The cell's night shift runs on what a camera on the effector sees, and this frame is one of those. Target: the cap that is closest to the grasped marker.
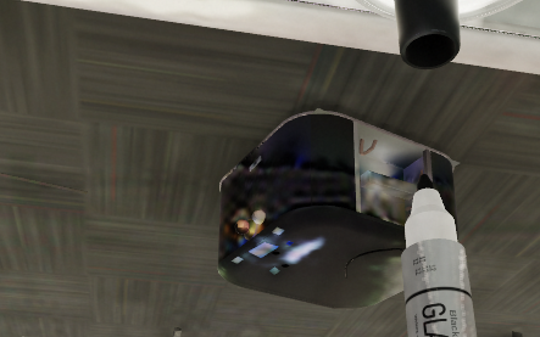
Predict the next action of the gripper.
Tilt the grasped marker's back end 5 degrees away from the camera, pivoting on its leading end. Move the grasped marker 4 mm right and 6 mm toward the camera. Then guide it straight in.
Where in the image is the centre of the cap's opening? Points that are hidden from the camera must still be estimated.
[430, 51]
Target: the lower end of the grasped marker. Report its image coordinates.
[423, 175]
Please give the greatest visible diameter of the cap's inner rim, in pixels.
51 px
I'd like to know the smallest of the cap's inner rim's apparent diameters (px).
32 px
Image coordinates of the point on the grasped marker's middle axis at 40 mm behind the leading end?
[439, 312]
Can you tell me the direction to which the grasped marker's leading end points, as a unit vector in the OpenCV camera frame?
[-0.01, -0.89, 0.46]
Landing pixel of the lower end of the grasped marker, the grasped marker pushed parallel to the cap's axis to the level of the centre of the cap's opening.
[415, 67]
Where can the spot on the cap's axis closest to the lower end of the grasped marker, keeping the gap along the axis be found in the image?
[439, 161]
